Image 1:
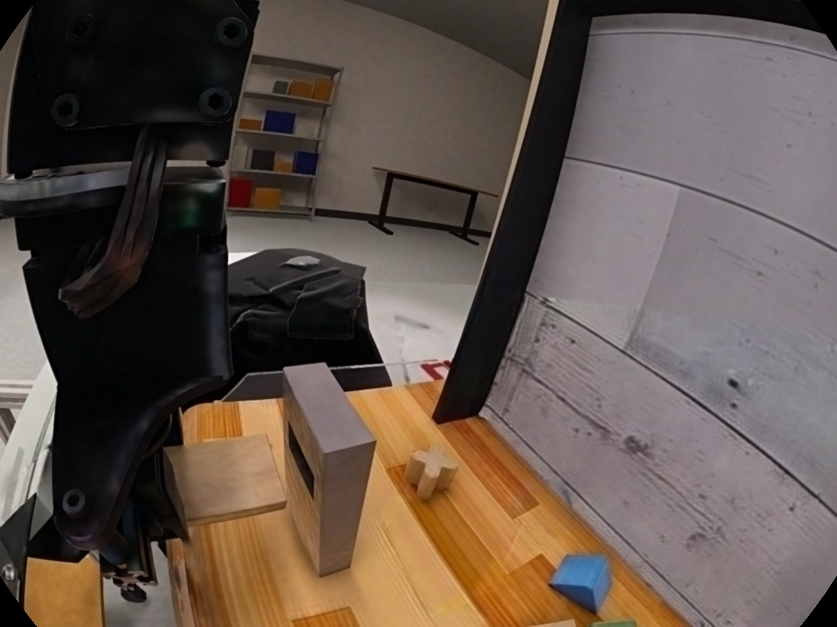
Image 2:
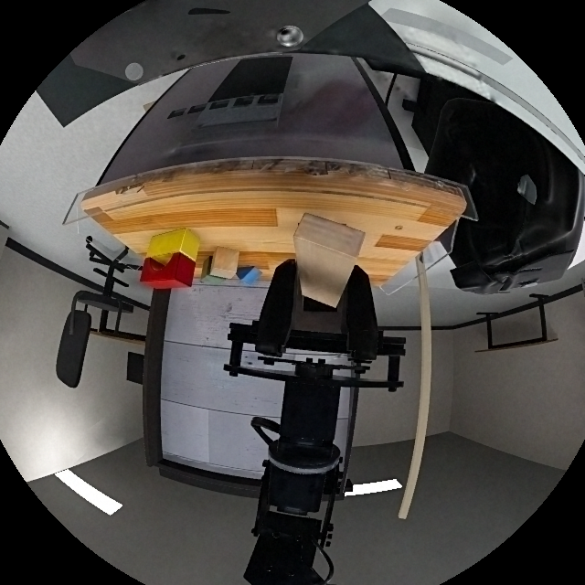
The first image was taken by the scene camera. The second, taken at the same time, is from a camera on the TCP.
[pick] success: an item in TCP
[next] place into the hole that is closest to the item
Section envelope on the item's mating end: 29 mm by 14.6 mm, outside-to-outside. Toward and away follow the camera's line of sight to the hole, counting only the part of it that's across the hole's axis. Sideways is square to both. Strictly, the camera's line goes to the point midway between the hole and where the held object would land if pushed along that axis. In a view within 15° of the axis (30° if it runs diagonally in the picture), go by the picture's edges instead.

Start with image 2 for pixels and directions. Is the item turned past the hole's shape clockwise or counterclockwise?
clockwise
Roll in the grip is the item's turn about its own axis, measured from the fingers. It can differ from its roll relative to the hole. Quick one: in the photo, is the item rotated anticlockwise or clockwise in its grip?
It's rotated clockwise in its grip.
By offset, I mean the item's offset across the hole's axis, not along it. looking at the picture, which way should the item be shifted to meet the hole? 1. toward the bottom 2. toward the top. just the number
1
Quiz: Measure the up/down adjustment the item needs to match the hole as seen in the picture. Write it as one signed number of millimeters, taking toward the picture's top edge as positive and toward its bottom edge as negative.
-4.6 mm
